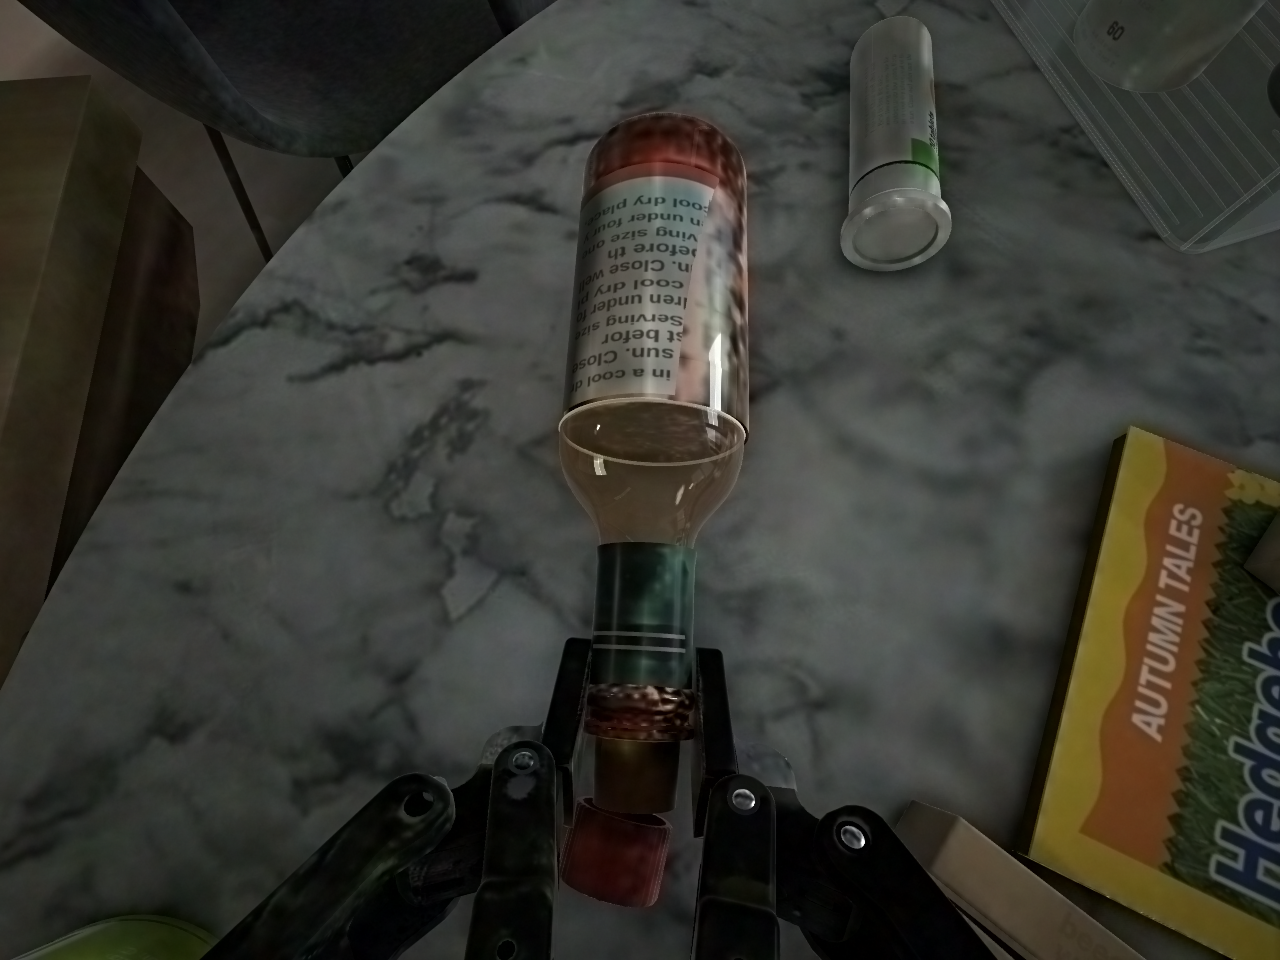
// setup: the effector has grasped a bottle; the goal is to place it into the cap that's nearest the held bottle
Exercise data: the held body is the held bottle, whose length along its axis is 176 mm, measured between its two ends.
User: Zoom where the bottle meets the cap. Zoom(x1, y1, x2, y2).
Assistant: zoom(500, 550, 860, 910)
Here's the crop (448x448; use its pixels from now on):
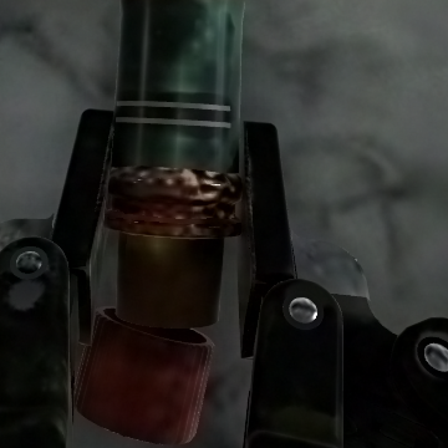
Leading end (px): x=167, y=317
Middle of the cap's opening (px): x=154, y=325
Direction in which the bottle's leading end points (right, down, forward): [-0.05, 0.96, -0.28]
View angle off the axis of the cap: 81°
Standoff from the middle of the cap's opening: 2.7 mm
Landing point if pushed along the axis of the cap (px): x=163, y=333
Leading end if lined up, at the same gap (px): x=158, y=310
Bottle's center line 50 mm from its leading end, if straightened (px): x=230, y=52
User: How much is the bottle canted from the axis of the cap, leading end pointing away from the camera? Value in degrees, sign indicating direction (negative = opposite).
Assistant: 3
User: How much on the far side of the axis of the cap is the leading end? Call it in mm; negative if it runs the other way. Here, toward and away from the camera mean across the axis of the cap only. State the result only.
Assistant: -4.7
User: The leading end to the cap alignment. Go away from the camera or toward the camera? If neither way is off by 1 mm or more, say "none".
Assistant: Away
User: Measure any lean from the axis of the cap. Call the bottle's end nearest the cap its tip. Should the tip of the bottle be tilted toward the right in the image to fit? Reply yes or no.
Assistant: no
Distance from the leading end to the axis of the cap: 5.1 mm
